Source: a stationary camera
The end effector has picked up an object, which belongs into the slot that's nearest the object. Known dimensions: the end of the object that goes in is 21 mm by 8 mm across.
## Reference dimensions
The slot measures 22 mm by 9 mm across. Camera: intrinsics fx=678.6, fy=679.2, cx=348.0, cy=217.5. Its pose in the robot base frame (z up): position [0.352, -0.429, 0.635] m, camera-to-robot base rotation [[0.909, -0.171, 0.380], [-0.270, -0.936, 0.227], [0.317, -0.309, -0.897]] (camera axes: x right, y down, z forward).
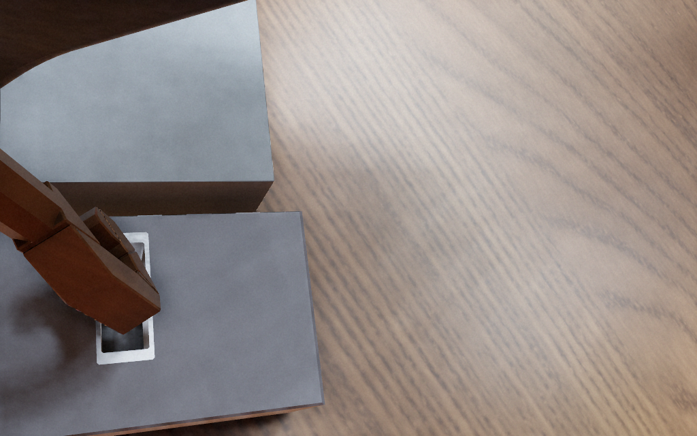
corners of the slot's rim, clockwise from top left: (98, 244), (144, 242), (149, 348), (101, 353)

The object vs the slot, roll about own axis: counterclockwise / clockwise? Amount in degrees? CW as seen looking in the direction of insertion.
24.2° counterclockwise

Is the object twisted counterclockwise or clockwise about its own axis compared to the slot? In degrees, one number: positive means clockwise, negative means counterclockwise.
-24.2
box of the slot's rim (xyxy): [98, 242, 149, 353]

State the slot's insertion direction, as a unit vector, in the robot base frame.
[0.00, 0.00, -1.00]
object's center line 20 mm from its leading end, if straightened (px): (133, 257)
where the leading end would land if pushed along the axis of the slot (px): (128, 296)
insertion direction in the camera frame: [-0.32, 0.31, 0.90]
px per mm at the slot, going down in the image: 4.9

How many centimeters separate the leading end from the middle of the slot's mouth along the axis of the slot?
Hard to tell when looking along the axis: probably 0.80 to 2.30 cm. A look from the side would help.
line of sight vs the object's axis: 30.9°
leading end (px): (129, 284)
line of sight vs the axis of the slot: 11.8°

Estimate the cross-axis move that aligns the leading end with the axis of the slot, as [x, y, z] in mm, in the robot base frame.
[-0.9, 0.2, 0.0]
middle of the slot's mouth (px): (123, 295)

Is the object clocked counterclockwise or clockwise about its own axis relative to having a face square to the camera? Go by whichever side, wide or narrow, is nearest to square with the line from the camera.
clockwise

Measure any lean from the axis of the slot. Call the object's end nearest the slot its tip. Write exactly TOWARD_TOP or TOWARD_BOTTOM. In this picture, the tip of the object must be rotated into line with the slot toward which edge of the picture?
TOWARD_TOP

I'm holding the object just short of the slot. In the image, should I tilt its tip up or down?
Up
